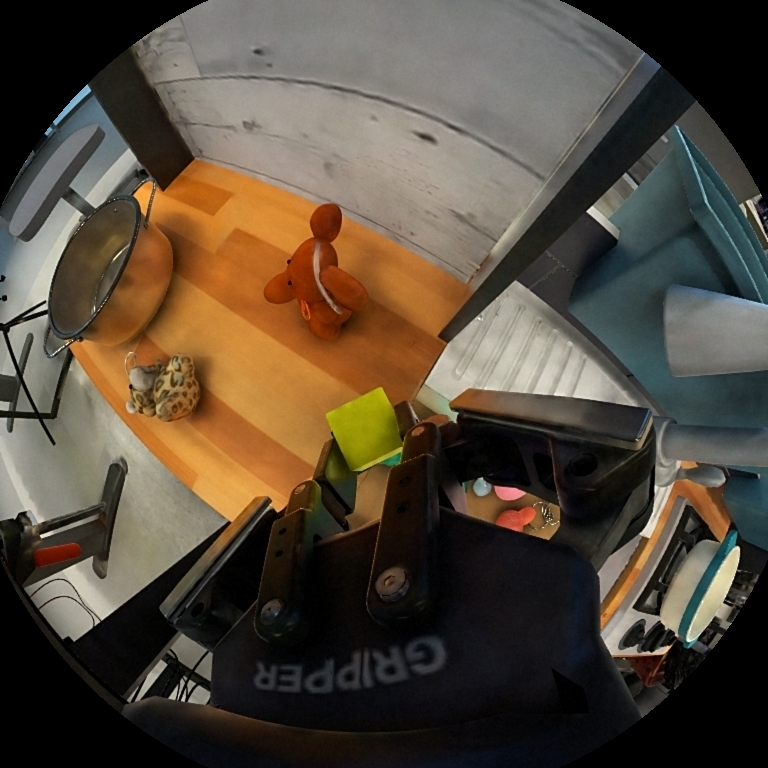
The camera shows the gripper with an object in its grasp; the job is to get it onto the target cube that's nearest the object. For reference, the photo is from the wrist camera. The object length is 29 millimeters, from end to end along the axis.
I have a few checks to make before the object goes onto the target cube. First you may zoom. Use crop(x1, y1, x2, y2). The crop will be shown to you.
crop(310, 360, 450, 500)
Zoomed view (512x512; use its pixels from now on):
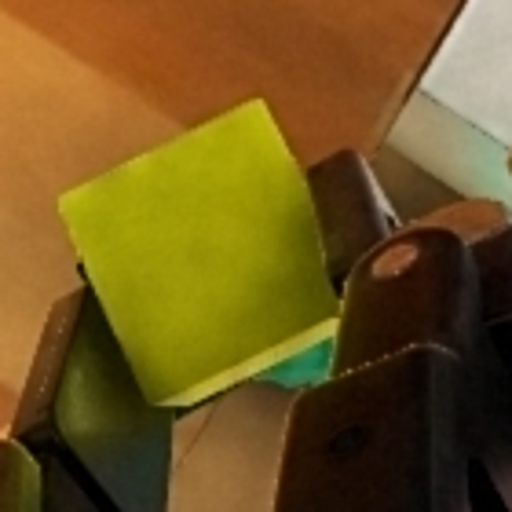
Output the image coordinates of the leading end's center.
(232, 277)
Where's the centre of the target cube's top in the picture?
(201, 301)
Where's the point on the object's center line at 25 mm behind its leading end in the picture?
(209, 254)
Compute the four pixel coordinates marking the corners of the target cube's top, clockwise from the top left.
(72, 265), (235, 171), (330, 334), (168, 427)
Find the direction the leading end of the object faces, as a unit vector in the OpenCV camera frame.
[0.08, 0.29, 0.95]
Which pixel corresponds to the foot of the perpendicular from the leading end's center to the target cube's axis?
(201, 305)
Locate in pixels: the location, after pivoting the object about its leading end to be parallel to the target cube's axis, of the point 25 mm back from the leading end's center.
(235, 294)
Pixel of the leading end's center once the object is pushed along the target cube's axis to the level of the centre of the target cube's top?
(231, 274)
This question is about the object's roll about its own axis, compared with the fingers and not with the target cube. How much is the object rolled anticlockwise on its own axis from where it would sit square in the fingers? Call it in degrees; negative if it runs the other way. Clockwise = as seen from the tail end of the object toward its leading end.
0
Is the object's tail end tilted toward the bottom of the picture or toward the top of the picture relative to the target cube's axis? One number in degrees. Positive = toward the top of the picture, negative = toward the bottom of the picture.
12
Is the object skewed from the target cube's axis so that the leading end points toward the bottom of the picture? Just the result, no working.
yes
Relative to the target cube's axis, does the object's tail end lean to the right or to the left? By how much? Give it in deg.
left, 7 degrees
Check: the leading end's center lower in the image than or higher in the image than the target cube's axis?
higher
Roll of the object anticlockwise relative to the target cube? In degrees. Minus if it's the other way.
-4
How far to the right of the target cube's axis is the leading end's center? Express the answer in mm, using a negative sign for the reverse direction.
4.6
